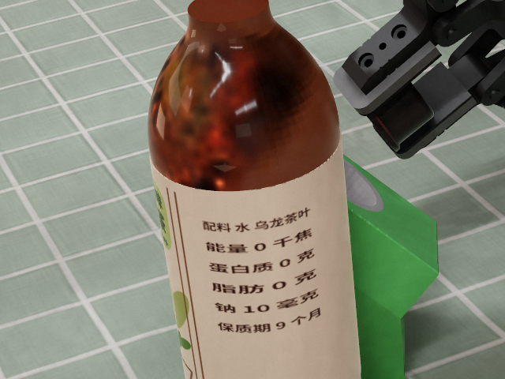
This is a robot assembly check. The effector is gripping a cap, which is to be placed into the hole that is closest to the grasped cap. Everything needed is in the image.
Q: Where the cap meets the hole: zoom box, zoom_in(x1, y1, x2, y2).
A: zoom_in(250, 30, 450, 230)
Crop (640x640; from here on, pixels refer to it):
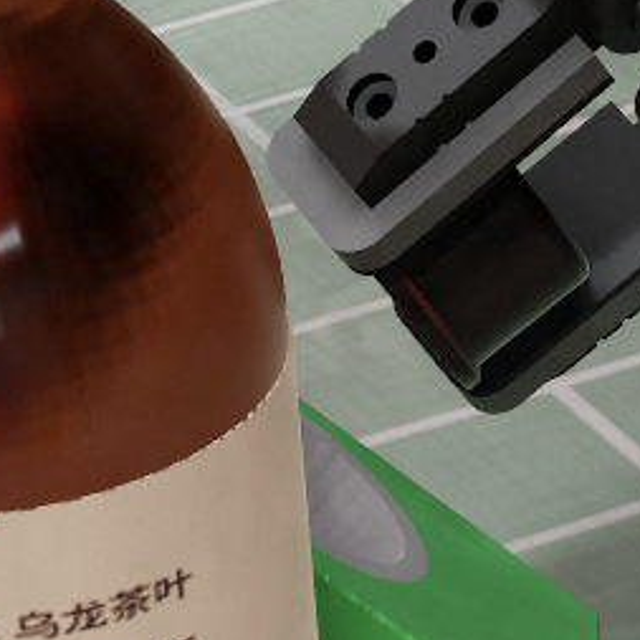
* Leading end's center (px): (380, 282)
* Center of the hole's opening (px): (289, 464)
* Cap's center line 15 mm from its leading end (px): (478, 204)
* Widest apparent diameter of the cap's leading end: 277 px
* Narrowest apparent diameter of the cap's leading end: 4 px
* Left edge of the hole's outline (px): (175, 373)
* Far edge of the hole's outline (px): (314, 432)
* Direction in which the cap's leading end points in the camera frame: [-0.77, 0.62, 0.11]
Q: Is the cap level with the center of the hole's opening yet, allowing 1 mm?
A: No
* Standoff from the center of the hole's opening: 24 mm
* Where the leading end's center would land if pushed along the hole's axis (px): (261, 431)
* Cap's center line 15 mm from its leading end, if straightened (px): (456, 187)
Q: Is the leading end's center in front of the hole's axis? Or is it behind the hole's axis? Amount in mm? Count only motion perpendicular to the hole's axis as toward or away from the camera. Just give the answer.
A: 4 mm behind
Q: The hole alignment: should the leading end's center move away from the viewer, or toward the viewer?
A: Toward
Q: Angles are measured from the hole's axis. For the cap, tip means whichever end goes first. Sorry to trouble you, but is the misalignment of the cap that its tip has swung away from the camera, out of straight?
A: No
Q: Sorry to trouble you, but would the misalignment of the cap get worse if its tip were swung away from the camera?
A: No
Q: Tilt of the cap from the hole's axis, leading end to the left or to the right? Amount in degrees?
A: 12.5° left
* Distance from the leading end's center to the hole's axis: 6 mm
